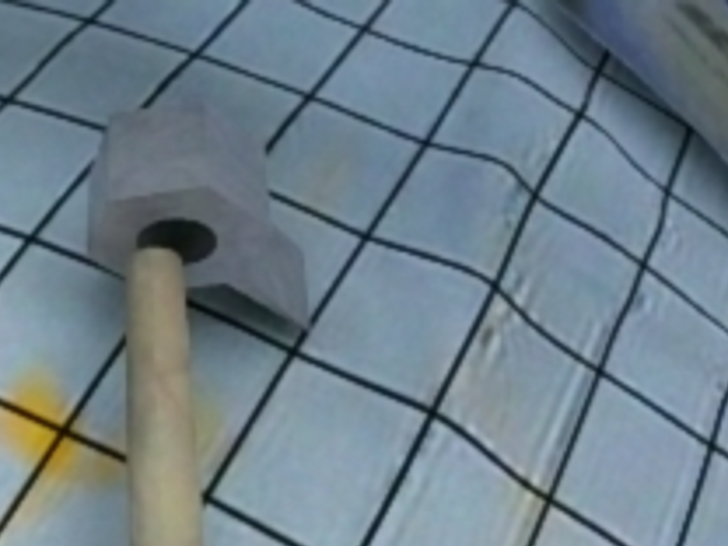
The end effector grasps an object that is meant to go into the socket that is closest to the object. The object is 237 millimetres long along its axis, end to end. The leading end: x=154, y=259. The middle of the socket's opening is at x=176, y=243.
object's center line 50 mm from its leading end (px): x=160, y=458
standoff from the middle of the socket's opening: 4 mm
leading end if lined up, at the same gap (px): x=176, y=255
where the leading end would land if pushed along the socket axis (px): x=154, y=247
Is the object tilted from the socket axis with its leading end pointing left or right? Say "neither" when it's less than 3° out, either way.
neither
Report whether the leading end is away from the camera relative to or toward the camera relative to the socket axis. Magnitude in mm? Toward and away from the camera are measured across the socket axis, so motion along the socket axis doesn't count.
away, 1 mm
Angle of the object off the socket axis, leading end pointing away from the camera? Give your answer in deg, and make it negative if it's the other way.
-1
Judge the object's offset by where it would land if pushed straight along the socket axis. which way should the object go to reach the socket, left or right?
right
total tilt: 2°
